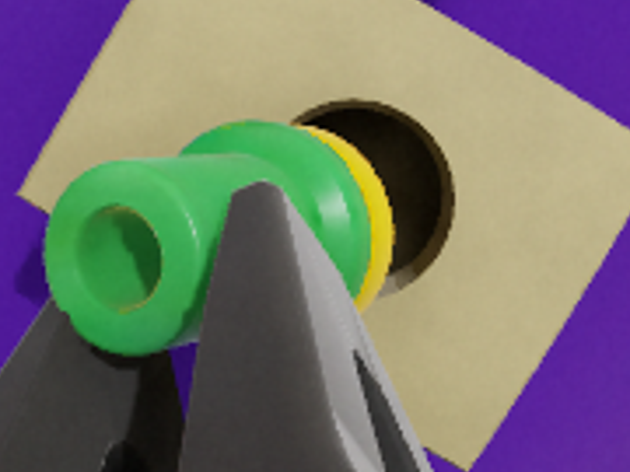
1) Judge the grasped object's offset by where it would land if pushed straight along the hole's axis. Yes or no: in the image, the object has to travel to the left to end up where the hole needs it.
No

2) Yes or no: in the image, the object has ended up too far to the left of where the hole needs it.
Yes

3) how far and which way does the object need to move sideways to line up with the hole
6.2 mm right

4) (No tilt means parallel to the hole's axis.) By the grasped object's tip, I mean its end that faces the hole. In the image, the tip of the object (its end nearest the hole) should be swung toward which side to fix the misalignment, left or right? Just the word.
left

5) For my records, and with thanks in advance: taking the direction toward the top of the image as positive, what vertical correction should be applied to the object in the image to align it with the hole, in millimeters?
+2.6 mm
